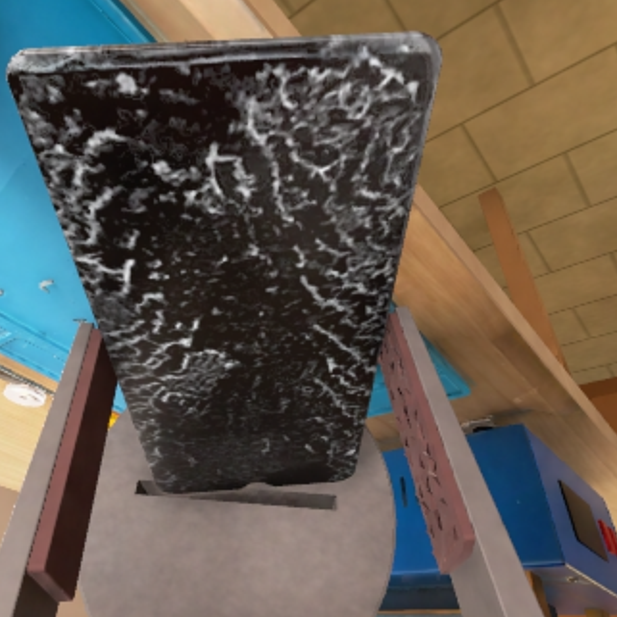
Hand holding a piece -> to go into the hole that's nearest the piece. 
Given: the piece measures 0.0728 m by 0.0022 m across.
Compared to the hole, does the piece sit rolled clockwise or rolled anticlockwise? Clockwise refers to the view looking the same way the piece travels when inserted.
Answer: anticlockwise
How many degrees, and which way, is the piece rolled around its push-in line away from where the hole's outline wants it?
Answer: 8° counterclockwise.
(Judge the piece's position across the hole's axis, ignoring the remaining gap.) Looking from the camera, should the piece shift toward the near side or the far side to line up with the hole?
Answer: Near side
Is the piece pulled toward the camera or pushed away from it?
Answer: pushed
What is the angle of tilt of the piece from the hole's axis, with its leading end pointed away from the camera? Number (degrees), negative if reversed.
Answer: -7
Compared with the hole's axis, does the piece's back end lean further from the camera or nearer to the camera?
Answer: further
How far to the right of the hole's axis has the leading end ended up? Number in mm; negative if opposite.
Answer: 8.4
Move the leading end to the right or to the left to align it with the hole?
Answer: left
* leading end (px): [257, 485]
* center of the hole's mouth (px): [235, 494]
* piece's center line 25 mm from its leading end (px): [254, 452]
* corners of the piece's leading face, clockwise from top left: [170, 488], [342, 475], [343, 481], [169, 494]
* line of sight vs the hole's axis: 16 degrees
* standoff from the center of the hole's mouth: 0.9 mm
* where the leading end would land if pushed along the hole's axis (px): [257, 486]
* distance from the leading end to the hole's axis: 8.6 mm
